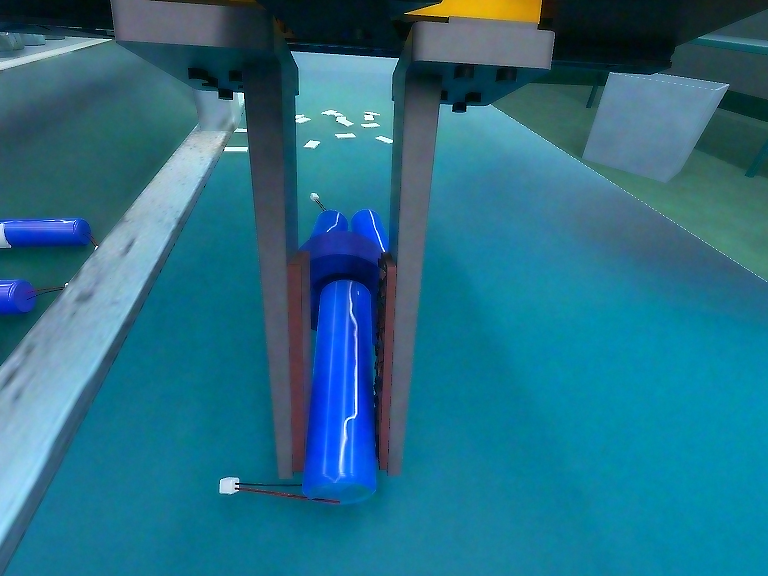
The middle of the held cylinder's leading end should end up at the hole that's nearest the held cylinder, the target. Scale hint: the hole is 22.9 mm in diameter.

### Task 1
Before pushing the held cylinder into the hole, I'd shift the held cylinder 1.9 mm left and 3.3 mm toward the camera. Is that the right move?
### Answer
Not yet. That move goes the wrong way. Swing the held cylinder's rear end 8° toward the camera, pivoting on its leading end. Shift the held cylinder 1.9 mm left and 3.3 mm away from the camera. Then push it straight in.
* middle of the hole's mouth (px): [340, 298]
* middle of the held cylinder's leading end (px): [345, 295]
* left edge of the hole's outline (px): [309, 297]
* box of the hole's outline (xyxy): [309, 273, 371, 321]
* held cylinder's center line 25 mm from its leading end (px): [343, 352]
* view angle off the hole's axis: 38°
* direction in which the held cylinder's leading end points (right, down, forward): [-0.04, -0.71, 0.70]
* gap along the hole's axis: 2.6 mm
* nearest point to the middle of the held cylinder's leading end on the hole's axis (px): [340, 302]
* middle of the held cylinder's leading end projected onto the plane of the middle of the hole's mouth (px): [345, 291]
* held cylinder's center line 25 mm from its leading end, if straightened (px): [345, 344]
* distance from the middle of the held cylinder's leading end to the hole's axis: 3.8 mm
